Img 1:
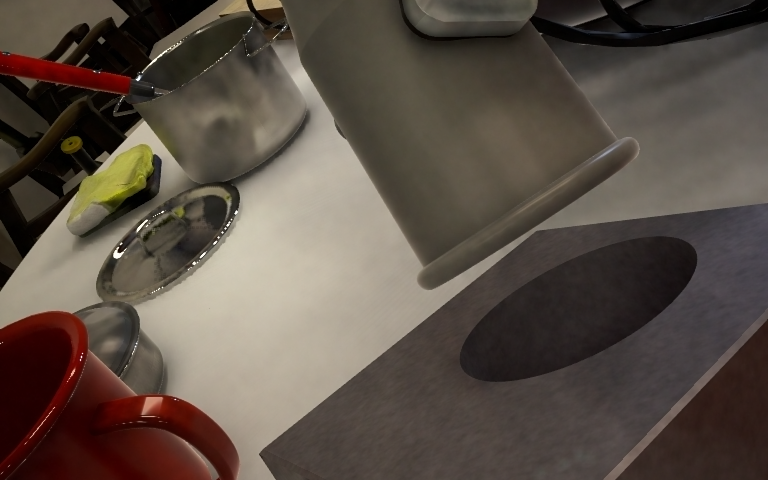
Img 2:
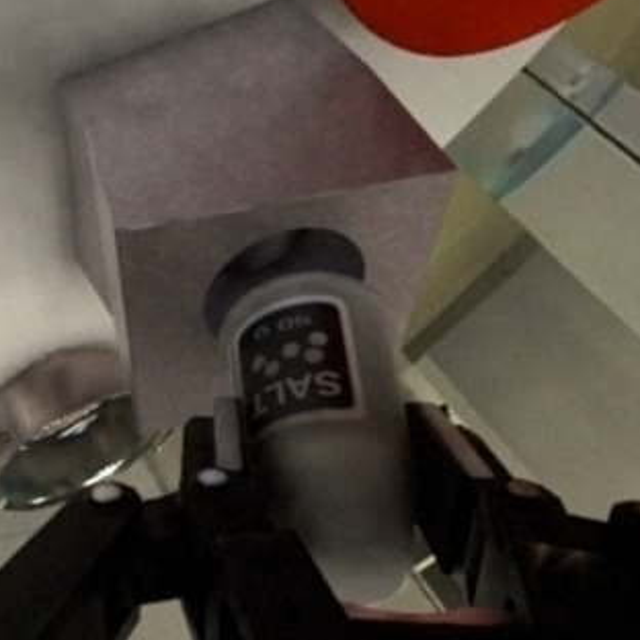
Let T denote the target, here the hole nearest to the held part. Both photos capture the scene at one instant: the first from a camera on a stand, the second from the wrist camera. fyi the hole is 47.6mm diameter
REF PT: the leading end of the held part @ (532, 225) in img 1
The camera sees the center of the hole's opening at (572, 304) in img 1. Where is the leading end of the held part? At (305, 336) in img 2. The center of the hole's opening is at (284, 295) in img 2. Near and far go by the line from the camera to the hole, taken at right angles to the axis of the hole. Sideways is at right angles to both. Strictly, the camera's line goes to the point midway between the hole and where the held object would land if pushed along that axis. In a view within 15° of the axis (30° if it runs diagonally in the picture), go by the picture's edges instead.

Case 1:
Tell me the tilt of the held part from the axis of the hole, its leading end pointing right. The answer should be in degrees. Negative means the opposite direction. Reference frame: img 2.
11.6

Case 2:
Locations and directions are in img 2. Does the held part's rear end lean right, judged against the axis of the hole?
no
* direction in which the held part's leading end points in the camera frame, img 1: [0.54, 0.84, -0.05]
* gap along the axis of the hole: 16.9 mm
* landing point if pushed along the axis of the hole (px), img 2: (284, 294)
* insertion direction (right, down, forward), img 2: [-0.19, -0.74, 0.65]
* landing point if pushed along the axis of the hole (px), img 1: (574, 302)
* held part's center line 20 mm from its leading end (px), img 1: (472, 135)
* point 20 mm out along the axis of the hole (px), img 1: (522, 212)
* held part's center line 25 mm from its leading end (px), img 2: (315, 407)

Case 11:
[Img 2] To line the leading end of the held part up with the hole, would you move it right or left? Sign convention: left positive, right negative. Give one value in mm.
0.3

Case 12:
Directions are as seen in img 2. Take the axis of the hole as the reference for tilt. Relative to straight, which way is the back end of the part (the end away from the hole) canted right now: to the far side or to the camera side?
Camera side

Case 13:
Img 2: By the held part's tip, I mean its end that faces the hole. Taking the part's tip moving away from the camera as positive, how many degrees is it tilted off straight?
9.0°
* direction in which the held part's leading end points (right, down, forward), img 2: [0.05, -0.72, 0.70]
